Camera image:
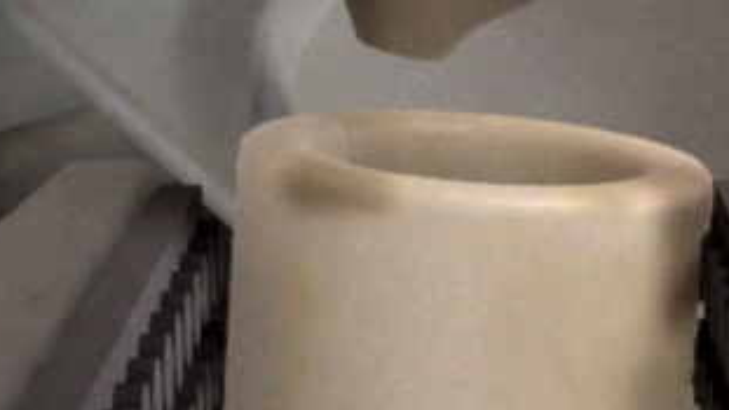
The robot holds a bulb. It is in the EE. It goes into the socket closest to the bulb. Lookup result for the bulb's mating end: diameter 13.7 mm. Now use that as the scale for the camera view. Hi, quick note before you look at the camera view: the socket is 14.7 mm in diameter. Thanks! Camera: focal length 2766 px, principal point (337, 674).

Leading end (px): (400, 51)
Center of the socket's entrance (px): (476, 148)
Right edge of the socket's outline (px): (646, 161)
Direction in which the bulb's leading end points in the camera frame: [-0.22, 0.89, 0.41]
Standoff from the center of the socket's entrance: 4.6 mm
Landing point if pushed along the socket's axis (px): (392, 158)

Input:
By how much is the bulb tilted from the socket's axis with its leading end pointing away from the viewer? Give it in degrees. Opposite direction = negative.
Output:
4

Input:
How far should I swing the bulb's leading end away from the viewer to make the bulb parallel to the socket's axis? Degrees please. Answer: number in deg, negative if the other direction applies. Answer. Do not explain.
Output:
-4

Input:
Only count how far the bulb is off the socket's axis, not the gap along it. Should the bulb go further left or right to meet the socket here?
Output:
right

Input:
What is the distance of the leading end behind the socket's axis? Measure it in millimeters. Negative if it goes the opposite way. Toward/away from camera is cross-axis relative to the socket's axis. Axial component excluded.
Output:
-4.2

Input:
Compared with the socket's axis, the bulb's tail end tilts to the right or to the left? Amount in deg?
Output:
Right, 9°

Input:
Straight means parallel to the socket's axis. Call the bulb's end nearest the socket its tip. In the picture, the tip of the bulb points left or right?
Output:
left
